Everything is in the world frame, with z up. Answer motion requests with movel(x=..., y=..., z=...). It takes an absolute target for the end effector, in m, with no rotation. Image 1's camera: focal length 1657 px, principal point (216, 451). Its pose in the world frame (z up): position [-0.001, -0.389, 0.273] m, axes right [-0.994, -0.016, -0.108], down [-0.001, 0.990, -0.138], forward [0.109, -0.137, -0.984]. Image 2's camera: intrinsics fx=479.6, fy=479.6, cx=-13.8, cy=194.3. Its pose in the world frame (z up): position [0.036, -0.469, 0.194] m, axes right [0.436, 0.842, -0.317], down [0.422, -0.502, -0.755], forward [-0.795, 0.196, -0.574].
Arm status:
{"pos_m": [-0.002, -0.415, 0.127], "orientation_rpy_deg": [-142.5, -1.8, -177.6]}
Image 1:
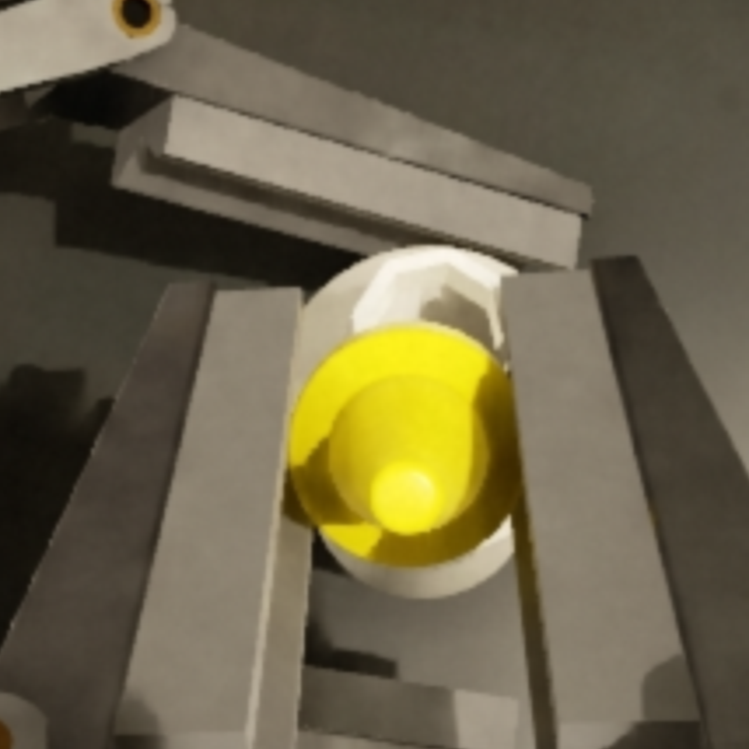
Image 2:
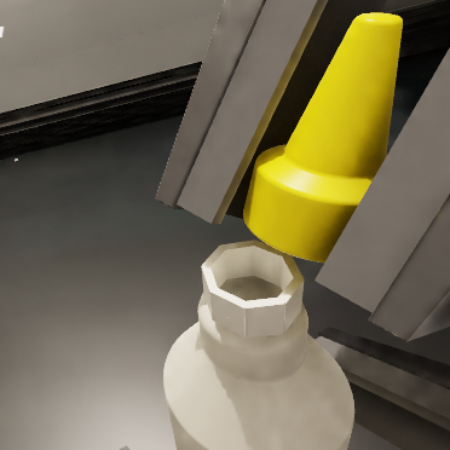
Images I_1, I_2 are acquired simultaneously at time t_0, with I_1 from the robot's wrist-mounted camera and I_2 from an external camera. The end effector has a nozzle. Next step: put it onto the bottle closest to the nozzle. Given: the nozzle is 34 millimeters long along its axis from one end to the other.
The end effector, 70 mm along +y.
movel(x=-0.002, y=-0.345, z=0.127)
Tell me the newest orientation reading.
[-142.5, -1.8, -177.6]
